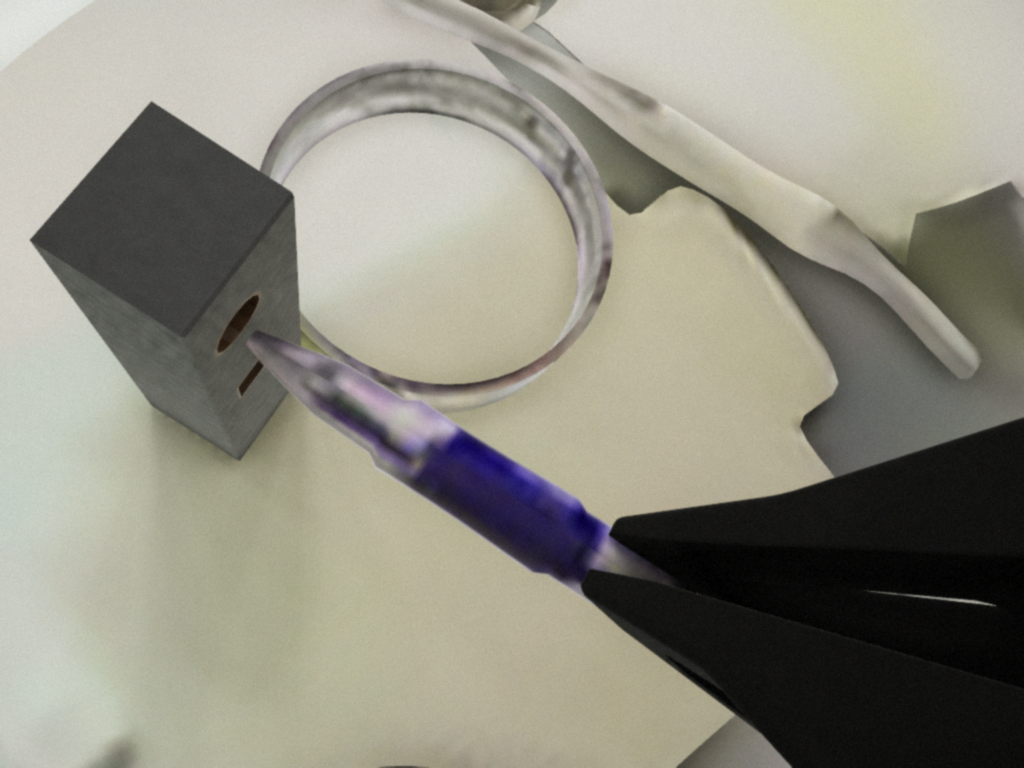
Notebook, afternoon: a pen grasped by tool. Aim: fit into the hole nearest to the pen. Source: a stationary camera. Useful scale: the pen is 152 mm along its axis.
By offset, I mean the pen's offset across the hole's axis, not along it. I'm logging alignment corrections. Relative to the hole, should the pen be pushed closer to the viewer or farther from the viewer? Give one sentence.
It should be pushed closer to the viewer.

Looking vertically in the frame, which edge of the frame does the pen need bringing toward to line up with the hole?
The top edge

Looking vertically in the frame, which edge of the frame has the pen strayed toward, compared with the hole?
The bottom edge
